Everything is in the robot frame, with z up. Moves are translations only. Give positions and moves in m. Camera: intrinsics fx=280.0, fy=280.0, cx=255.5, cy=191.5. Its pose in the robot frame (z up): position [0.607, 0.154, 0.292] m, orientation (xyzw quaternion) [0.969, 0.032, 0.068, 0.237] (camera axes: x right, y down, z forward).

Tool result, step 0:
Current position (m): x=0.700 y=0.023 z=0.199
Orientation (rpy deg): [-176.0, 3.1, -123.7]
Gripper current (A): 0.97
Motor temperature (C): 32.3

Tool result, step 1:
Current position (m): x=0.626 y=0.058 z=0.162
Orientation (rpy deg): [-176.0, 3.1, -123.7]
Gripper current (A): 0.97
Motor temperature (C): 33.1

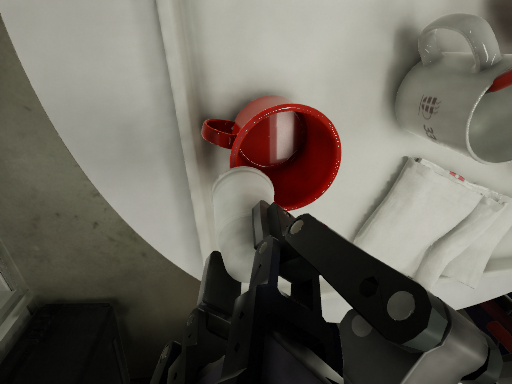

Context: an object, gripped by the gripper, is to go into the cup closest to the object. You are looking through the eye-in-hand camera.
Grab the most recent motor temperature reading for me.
33.1 C
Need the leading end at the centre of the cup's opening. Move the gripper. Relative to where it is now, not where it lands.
x=0.037 y=0.015 z=-0.026
